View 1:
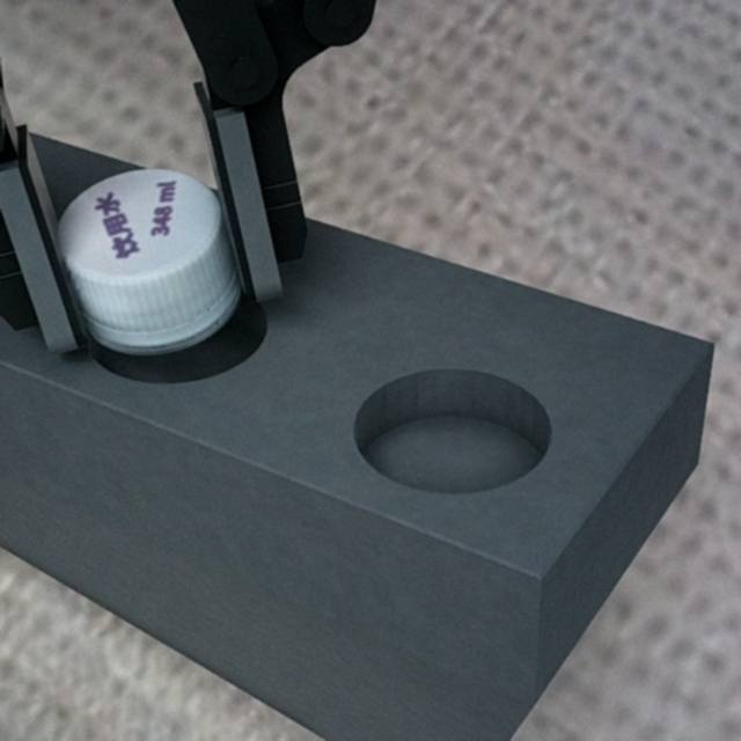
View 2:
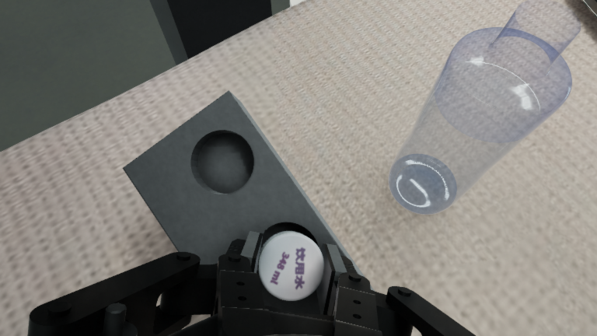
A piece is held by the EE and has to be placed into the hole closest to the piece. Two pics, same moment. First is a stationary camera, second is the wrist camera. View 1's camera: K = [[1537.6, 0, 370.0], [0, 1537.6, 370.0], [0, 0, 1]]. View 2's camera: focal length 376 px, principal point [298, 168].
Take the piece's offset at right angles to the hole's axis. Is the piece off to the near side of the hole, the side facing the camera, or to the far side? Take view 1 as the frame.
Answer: far
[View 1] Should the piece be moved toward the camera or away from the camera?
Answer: toward the camera
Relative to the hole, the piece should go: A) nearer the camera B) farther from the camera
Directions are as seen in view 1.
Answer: A
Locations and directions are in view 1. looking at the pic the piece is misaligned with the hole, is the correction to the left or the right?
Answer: to the right
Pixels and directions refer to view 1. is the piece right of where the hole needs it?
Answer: no
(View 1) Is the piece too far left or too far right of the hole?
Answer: left
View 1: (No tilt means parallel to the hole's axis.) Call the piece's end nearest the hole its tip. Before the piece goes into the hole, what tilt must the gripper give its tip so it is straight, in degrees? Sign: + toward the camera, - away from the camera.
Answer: +10°
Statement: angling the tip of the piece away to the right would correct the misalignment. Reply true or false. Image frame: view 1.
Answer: false
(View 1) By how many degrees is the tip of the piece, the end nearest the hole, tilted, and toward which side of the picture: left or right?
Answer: 6° to the right
